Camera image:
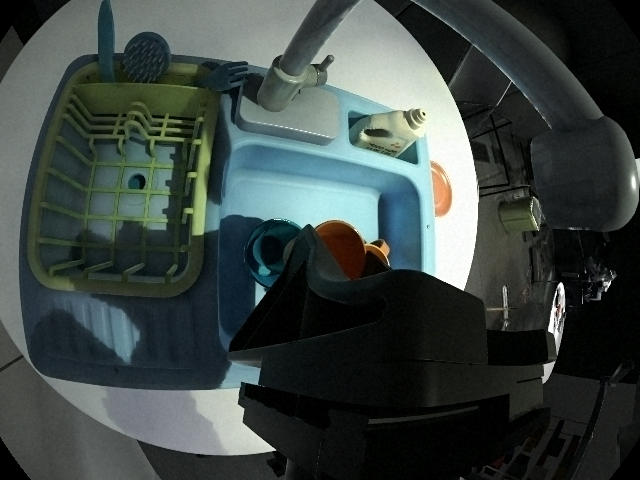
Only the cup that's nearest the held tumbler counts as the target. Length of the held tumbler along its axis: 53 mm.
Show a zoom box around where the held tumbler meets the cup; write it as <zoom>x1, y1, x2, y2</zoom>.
<zoom>240, 180, 390, 330</zoom>
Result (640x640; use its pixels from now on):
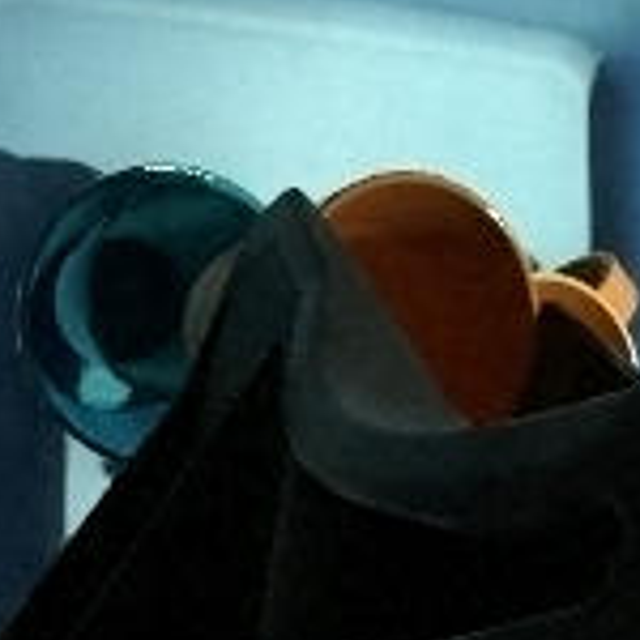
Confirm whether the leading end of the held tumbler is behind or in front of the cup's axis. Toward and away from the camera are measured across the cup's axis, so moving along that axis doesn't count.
Behind
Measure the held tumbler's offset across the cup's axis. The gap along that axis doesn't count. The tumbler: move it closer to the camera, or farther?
Closer
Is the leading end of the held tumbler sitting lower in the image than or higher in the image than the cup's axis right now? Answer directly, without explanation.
Lower
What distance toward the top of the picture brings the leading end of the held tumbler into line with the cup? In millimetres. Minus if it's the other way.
+7
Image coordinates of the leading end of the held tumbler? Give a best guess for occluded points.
(263, 329)
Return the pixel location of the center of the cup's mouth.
(195, 291)
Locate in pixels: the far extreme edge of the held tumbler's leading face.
(340, 324)
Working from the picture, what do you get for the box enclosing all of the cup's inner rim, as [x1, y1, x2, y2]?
[91, 186, 292, 398]
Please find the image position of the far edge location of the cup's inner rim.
(293, 287)
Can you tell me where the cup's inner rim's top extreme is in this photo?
(190, 184)
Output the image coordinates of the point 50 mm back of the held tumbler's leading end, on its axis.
(408, 323)
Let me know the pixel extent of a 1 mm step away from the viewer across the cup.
5.3
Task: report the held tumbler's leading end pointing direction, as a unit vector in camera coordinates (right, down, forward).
[-0.45, 0.07, 0.89]
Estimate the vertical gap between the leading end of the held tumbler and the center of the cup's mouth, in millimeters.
7 mm
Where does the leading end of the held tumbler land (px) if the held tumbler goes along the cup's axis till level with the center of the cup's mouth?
(249, 329)
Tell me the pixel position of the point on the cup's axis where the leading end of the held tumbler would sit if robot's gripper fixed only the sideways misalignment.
(208, 290)
